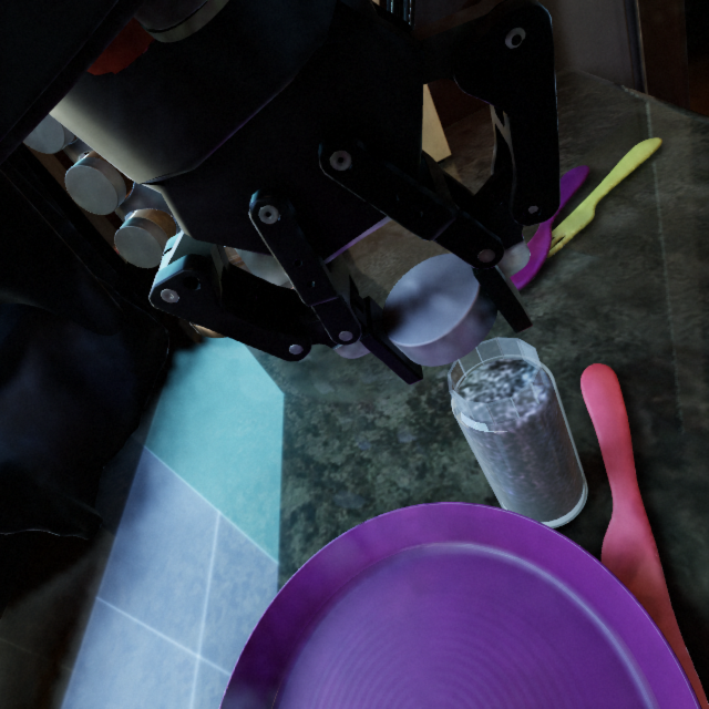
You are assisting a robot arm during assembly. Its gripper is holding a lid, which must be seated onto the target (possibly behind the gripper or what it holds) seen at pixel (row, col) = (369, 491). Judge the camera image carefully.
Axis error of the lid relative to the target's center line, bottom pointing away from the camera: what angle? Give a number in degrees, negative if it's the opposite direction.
8
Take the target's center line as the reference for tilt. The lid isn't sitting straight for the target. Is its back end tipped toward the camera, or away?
Toward
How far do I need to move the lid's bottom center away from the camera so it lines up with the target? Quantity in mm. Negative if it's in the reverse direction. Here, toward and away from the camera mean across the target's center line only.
-13.3
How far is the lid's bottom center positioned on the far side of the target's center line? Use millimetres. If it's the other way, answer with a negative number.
13.3
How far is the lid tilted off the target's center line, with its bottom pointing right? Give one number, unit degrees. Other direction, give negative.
12
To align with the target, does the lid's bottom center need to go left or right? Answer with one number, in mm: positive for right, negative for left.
8.1
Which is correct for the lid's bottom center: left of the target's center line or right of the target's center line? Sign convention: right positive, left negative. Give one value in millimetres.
-8.1
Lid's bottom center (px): [447, 319]
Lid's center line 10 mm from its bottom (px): [434, 305]
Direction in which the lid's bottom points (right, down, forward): [0.60, 0.51, 0.62]
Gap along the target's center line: 21.3 mm
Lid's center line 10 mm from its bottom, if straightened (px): [438, 300]
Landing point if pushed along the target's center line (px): [464, 356]
